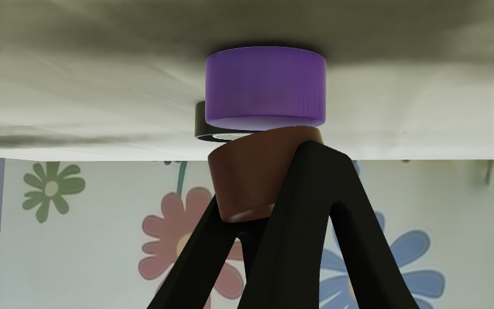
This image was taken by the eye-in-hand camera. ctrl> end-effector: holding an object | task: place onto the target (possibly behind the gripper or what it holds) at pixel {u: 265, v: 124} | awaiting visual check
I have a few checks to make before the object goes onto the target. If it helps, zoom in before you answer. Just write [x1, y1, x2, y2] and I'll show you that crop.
[140, 0, 390, 250]
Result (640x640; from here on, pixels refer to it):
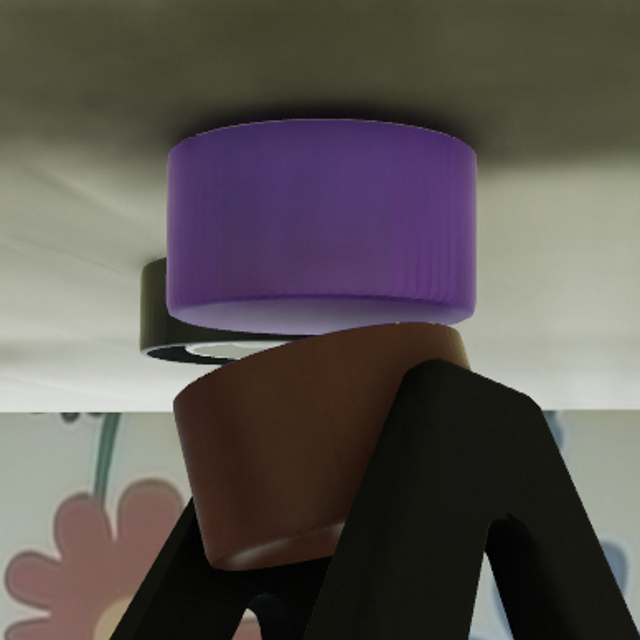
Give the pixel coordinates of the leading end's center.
(316, 372)
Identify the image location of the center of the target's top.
(320, 319)
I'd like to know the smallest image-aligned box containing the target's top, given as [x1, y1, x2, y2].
[169, 298, 474, 335]
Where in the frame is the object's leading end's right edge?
(460, 338)
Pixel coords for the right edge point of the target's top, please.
(475, 319)
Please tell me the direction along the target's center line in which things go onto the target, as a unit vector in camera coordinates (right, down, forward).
[0.01, -1.00, 0.07]
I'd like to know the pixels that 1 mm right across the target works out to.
9.8
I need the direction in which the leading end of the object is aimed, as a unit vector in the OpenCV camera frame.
[-0.23, -0.95, 0.21]
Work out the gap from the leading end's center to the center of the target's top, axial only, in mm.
5.7 mm
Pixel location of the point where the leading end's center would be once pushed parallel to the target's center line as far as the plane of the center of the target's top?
(316, 315)
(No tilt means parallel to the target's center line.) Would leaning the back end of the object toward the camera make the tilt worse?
Yes
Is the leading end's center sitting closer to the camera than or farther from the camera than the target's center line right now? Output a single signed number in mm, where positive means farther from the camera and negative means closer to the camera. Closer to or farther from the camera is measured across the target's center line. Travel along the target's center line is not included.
-2.9
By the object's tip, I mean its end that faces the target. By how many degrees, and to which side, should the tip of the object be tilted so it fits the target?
14° to the right
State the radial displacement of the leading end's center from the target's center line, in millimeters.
2.9 mm
